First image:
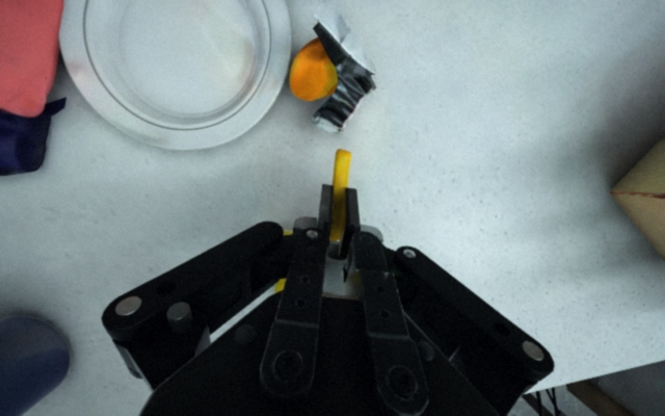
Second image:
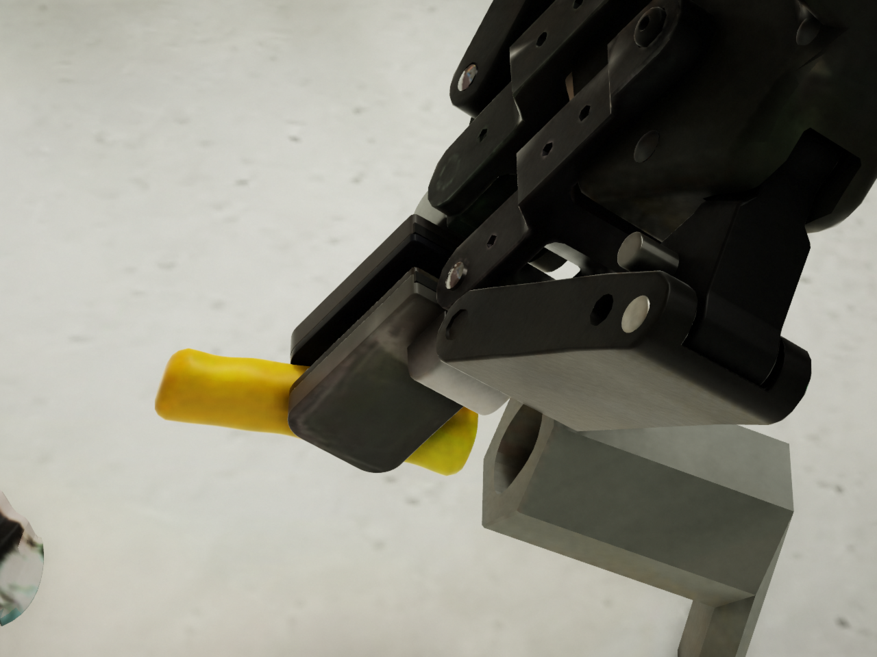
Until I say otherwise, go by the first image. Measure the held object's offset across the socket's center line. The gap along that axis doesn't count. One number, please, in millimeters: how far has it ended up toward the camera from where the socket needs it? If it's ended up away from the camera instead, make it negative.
+2 mm
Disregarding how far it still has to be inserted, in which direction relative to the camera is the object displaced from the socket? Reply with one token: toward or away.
toward
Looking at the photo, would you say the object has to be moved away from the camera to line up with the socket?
Yes
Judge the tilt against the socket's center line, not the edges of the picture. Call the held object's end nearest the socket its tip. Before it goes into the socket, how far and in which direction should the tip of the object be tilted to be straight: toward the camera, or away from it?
9° away from the camera
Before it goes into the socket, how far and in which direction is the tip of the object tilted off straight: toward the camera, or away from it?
9° toward the camera
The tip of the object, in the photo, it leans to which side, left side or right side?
right
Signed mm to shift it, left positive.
-5 mm
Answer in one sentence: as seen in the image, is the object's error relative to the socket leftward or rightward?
Its error is leftward.
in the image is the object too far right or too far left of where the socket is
too far left
